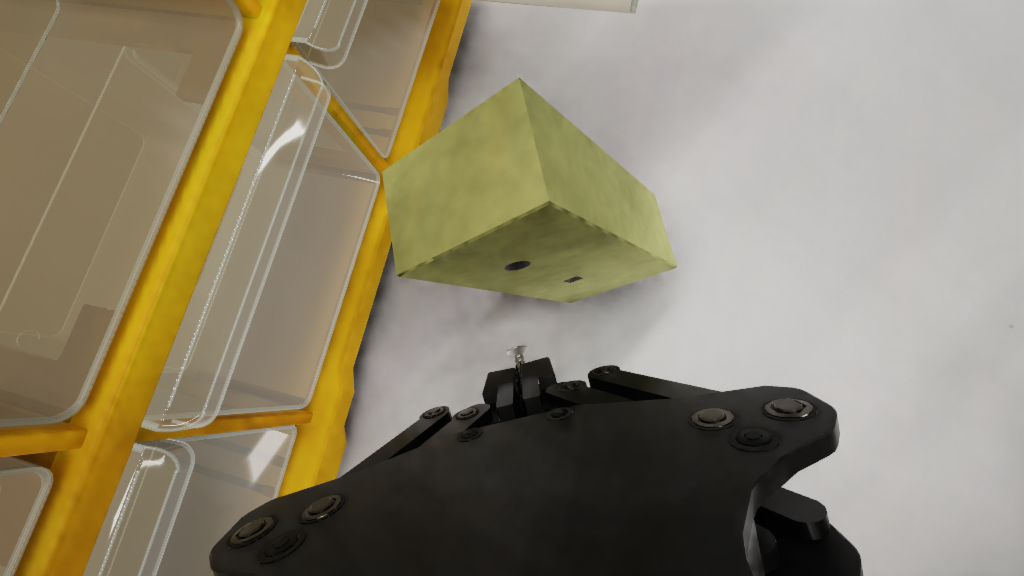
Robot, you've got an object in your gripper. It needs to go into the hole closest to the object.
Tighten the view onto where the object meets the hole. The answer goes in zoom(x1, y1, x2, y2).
zoom(430, 240, 570, 380)
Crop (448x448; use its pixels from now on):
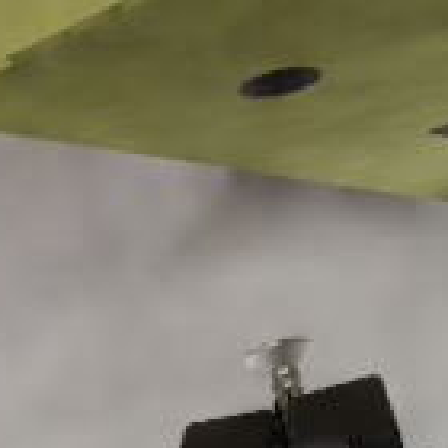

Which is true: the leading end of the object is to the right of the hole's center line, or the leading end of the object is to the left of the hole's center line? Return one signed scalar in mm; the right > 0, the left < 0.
-5.5

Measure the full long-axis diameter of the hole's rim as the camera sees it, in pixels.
80 px

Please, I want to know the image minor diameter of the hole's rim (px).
24 px

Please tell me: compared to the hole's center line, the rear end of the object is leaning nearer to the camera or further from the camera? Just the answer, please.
nearer

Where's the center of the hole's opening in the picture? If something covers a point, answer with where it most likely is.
(280, 82)

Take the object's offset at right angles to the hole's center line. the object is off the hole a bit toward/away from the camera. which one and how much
away, 2.6 mm

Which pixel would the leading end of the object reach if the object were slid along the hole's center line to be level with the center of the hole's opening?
(228, 101)

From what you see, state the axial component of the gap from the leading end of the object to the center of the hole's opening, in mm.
25.3 mm

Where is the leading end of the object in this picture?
(278, 347)

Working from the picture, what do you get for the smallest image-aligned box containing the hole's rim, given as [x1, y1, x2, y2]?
[241, 68, 319, 96]

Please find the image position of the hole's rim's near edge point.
(278, 70)

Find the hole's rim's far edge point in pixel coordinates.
(282, 94)
